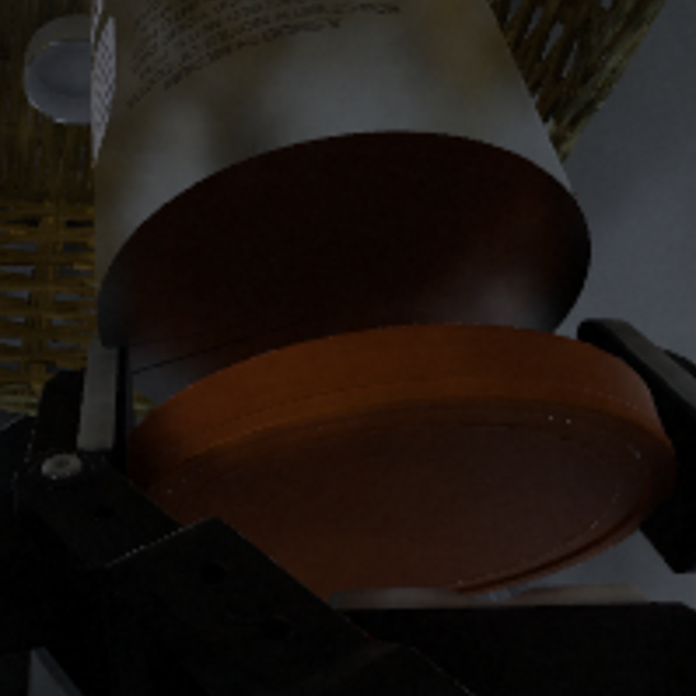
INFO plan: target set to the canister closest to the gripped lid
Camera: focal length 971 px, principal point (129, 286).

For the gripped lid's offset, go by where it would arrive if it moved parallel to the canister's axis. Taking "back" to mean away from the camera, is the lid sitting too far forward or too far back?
too far back
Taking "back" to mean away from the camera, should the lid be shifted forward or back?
forward
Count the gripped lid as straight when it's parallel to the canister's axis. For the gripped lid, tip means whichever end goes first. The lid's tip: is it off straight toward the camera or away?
Toward, by 3°.
